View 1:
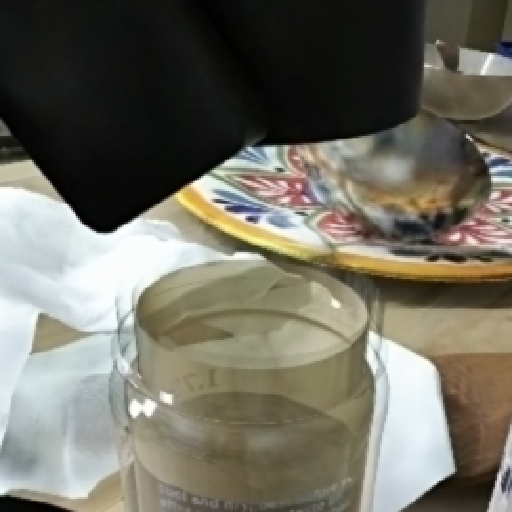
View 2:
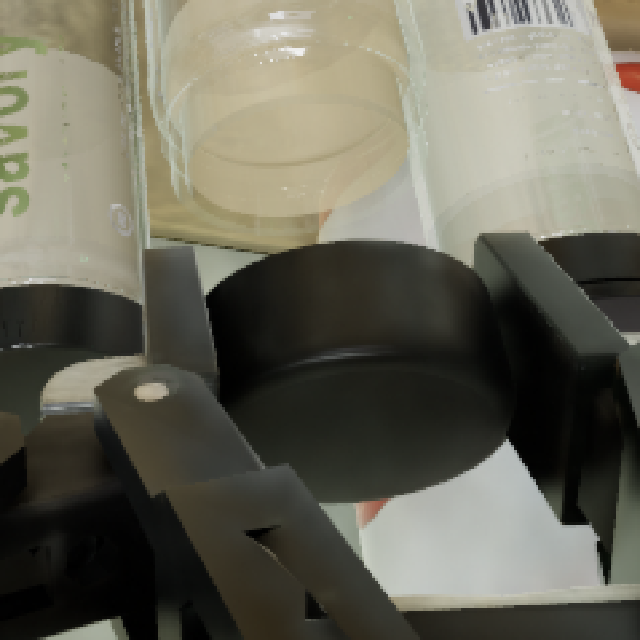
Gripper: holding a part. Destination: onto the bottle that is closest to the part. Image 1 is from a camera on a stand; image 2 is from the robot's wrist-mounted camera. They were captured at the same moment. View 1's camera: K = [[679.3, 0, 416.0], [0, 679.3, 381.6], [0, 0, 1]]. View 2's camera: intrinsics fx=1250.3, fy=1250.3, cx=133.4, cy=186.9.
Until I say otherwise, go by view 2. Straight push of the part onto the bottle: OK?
Not yet. Tilt the part's back end 6° away from the camera, pivoting on its leading end. Shift the part 1.9 mm left. Then slide it straight on.
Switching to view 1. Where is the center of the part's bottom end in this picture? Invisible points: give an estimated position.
[258, 103]
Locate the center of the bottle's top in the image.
[256, 294]
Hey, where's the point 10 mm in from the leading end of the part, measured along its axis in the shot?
[249, 12]
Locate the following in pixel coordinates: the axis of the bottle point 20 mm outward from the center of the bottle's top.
[257, 153]
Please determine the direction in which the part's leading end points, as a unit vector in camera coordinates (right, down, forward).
[-0.03, 0.83, 0.56]
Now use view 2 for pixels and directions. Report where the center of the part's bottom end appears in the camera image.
[337, 327]
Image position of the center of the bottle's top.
[299, 170]
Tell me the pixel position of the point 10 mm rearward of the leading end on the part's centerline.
[347, 392]
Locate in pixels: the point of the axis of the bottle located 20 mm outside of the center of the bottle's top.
[317, 292]
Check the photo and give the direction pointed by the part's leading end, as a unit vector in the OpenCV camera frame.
[-0.03, -0.78, 0.62]
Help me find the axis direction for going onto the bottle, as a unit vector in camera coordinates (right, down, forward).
[-0.06, -0.84, 0.54]
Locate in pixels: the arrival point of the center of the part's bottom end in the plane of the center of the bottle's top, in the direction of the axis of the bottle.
[312, 167]
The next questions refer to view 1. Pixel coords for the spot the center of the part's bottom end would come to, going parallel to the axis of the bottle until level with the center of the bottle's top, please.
[256, 288]
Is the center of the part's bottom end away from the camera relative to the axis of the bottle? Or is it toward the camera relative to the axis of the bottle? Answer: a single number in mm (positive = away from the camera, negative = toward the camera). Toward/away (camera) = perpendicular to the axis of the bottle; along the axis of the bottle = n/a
1.9
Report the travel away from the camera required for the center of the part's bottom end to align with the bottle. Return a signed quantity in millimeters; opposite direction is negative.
-1.9
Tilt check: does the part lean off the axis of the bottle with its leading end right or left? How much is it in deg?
6° right
